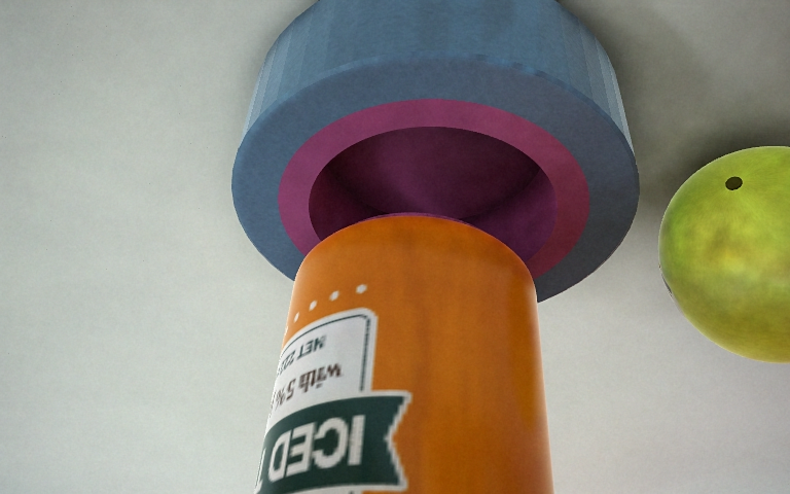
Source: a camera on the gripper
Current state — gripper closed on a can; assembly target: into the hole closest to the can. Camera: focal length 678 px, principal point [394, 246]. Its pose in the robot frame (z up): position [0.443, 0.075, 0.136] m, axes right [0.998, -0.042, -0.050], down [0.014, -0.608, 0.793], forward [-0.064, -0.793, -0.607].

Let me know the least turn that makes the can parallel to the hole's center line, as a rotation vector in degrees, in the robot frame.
[2, 0, 0]

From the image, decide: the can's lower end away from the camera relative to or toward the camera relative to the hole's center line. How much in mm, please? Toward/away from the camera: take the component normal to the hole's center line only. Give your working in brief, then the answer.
Leading end at [415, 278], hole at [431, 218]
Gap along the axis ≈ 12.5 mm
Pushed straight in, it lands at [416, 237]
Its miss has a component of 19.6 px away from the camera
Scale that way ≈ 2.53 px/mm
Offset = 19.6 / 2.53 = 7.7 mm
Answer: away, 7.7 mm

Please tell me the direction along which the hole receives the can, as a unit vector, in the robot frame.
[0.00, 0.00, -1.00]

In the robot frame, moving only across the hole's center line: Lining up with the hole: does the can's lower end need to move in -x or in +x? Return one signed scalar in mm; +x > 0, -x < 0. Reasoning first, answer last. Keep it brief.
Move right ≈ 3.5 mm, along [1.00, -0.03, 0.00]
Move away from the camera ≈ -7.8 mm, along [-0.03, -1.00, 0.00]
x: 3.5 × 1.0 + -7.8 × -0.03 = 3.7 mm
Answer: 3.7

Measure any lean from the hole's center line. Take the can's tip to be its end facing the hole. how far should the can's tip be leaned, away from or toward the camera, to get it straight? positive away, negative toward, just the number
-2°

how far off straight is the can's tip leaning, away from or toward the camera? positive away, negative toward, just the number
+2°

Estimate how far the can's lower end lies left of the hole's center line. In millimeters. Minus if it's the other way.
3.5

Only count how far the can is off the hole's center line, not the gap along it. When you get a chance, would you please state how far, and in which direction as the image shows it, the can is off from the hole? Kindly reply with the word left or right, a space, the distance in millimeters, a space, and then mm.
left 3.5 mm

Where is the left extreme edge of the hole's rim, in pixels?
[309, 215]

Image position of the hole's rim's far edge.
[428, 287]

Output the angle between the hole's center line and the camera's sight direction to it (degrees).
50°

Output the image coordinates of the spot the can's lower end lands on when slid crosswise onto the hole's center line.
[430, 259]
